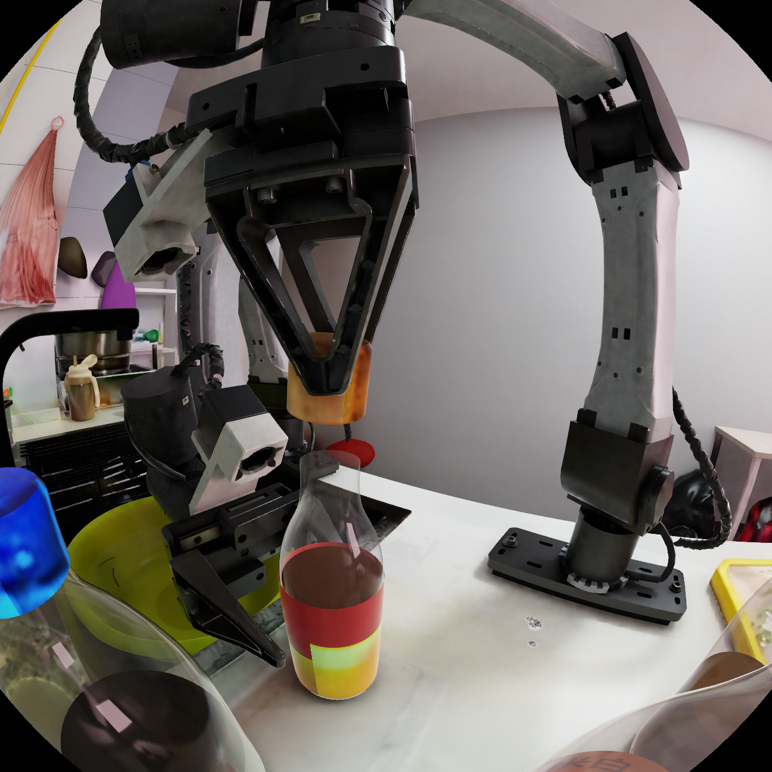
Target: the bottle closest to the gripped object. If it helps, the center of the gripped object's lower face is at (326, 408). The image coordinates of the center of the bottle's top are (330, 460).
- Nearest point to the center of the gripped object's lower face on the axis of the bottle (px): (330, 407)
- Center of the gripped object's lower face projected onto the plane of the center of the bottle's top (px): (325, 461)
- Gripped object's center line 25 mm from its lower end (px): (331, 347)
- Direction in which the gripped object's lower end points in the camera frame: [-0.13, 0.95, 0.28]

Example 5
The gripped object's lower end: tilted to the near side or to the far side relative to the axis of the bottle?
Far side

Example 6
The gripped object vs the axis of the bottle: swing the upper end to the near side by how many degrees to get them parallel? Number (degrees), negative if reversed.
-8
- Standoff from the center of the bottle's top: 23 mm
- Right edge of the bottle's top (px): (360, 460)
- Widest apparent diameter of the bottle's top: 61 px
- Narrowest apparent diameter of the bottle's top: 23 px
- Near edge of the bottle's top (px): (330, 473)

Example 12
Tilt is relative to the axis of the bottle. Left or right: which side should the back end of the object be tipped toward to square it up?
Left

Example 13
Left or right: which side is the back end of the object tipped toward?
Right
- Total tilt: 8°
